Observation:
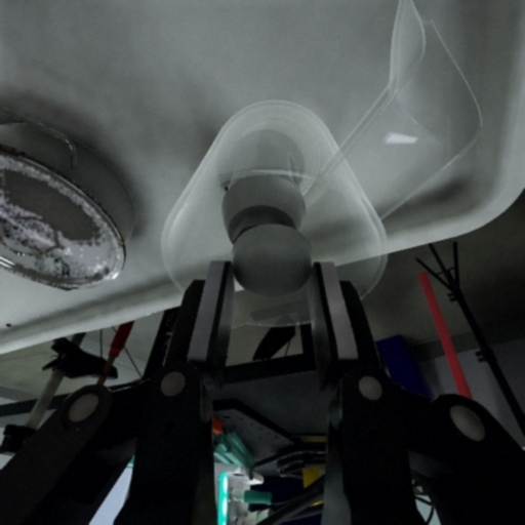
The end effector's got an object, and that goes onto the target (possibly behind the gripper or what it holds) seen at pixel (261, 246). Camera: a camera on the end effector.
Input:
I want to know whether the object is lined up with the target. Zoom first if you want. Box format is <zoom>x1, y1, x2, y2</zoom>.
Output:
<zoom>220, 150, 380, 310</zoom>
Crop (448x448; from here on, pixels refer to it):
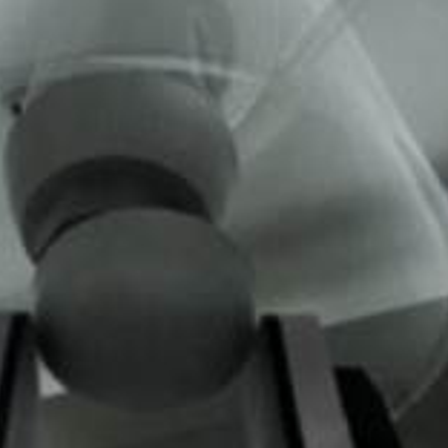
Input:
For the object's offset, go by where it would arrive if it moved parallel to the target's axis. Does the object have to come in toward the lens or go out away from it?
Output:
out
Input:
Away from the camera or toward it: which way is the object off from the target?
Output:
toward
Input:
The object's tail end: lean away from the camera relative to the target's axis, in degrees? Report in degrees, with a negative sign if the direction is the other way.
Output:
-1
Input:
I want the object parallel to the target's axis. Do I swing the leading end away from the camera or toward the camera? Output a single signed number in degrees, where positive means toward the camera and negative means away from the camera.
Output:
+1
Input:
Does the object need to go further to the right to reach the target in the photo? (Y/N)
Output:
N
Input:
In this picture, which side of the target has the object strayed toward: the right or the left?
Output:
It has strayed toward the right.
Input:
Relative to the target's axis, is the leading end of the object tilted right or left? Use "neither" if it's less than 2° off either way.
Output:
neither
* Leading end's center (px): [144, 298]
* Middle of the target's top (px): [114, 271]
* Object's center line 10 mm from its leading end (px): [143, 354]
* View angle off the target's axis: 43°
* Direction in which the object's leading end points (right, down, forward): [0.03, -0.71, 0.71]
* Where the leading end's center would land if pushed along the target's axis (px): [145, 244]
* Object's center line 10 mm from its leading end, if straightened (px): [143, 355]
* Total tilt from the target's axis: 1°
